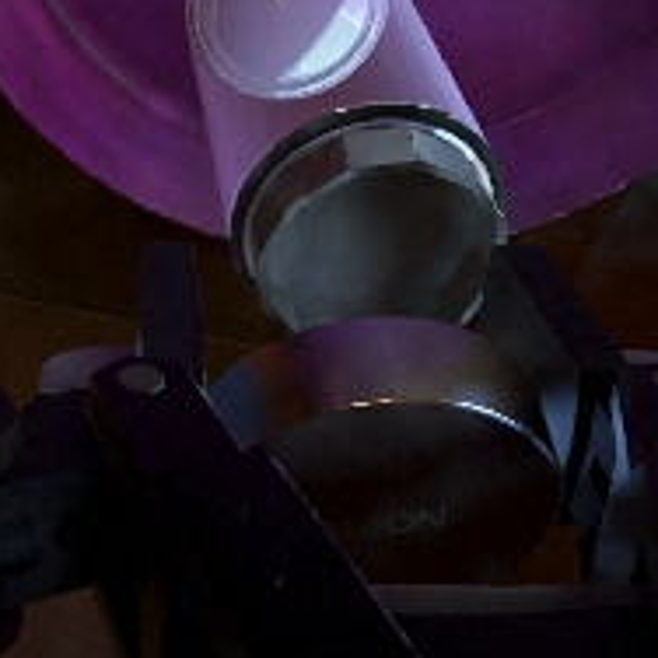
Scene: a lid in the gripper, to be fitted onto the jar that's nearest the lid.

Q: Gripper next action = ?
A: Tilt the lid's rear end 4 deg right and 4 deg to the near side, pivoting on its leading end. Shift the lid 10 mm right and 5 mm to the far side. Then push it straight on.
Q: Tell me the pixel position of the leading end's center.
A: (360, 439)
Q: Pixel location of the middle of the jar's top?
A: (383, 267)
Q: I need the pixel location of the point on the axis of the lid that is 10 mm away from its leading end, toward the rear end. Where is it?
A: (372, 504)
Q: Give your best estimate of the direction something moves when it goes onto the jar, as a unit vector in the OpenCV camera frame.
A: [-0.07, -0.65, 0.76]
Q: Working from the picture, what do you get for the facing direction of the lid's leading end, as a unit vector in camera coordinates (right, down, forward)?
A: [-0.02, -0.71, 0.70]
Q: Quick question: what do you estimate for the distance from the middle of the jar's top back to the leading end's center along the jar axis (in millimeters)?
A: 36
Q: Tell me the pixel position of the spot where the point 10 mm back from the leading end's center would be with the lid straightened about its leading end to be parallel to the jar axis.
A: (377, 500)
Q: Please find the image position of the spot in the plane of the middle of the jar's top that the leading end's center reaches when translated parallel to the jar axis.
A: (311, 263)
